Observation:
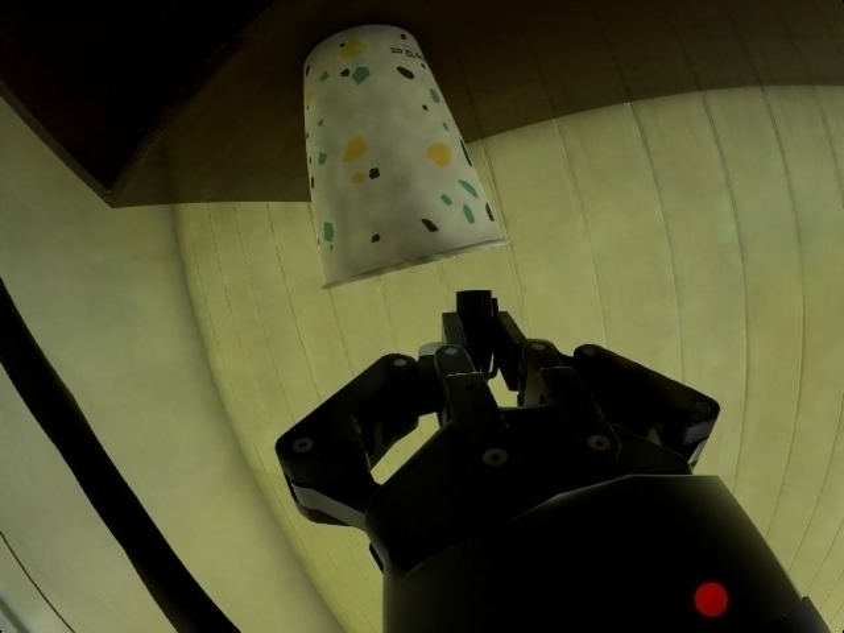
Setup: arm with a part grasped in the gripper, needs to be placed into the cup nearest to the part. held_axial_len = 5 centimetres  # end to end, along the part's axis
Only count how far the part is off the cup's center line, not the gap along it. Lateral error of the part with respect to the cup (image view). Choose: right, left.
Right

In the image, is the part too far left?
No

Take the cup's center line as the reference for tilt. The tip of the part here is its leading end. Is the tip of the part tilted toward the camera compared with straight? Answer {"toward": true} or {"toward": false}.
{"toward": false}

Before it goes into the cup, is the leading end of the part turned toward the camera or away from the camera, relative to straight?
away

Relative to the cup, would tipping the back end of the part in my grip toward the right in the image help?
Yes

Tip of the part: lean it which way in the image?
Left
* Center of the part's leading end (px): (473, 290)
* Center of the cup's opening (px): (413, 265)
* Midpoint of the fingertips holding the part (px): (475, 332)
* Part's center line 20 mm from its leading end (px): (474, 332)
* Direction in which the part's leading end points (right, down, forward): [-0.04, -0.99, -0.10]
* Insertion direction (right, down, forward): [-0.24, -0.96, -0.14]
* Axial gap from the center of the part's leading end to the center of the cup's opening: 18 mm
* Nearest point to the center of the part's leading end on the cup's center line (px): (423, 303)
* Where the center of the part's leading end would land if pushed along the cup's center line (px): (464, 253)
